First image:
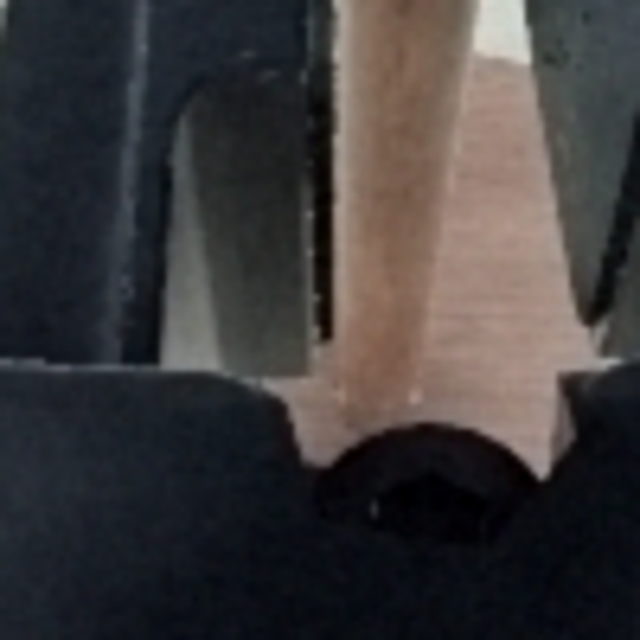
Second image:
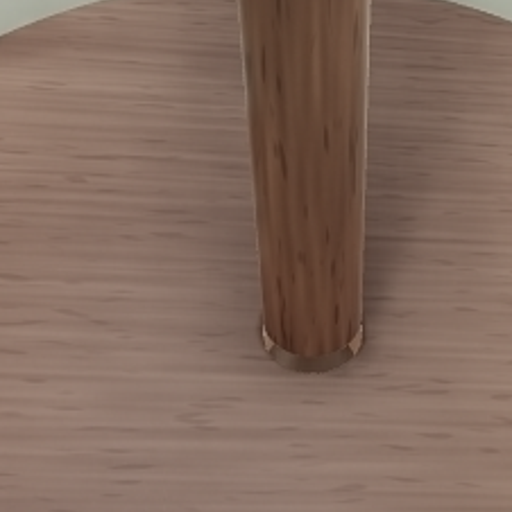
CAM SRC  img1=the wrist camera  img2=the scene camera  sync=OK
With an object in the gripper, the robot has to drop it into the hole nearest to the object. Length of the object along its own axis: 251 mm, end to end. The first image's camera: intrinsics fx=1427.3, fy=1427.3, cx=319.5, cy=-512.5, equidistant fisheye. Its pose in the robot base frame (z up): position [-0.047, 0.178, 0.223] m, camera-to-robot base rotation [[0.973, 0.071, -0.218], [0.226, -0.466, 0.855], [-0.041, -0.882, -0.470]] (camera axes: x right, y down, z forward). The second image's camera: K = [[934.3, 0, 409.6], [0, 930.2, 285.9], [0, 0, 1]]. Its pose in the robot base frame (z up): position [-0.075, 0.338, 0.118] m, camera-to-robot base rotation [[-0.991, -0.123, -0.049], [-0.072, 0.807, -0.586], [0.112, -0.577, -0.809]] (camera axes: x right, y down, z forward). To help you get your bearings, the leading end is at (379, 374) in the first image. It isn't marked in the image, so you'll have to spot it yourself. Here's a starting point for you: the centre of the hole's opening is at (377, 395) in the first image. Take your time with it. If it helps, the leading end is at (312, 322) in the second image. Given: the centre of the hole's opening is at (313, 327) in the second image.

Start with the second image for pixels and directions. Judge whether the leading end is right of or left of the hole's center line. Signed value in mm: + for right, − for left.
-0.1

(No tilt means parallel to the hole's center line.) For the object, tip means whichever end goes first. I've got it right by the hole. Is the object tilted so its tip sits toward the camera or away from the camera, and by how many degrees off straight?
Tip toward the camera, 10.2°

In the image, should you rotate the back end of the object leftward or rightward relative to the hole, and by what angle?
Rightward, 3.0°

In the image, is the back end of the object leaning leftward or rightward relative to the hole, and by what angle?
Leftward, 3.0°

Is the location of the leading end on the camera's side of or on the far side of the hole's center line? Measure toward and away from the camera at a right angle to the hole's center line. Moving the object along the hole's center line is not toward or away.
camera's side

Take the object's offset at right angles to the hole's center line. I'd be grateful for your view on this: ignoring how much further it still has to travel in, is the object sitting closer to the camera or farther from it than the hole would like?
closer
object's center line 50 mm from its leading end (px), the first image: (388, 264)
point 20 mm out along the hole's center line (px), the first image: (375, 337)
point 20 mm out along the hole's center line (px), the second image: (318, 230)
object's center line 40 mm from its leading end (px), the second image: (304, 29)
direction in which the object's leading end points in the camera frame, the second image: [-0.05, 0.71, 0.70]
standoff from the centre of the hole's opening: 4.0 mm
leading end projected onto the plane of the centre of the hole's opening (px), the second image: (311, 340)
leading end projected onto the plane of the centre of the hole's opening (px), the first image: (379, 385)

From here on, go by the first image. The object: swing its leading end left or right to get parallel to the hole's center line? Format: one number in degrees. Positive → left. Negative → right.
-1.6

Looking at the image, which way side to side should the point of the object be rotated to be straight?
Right
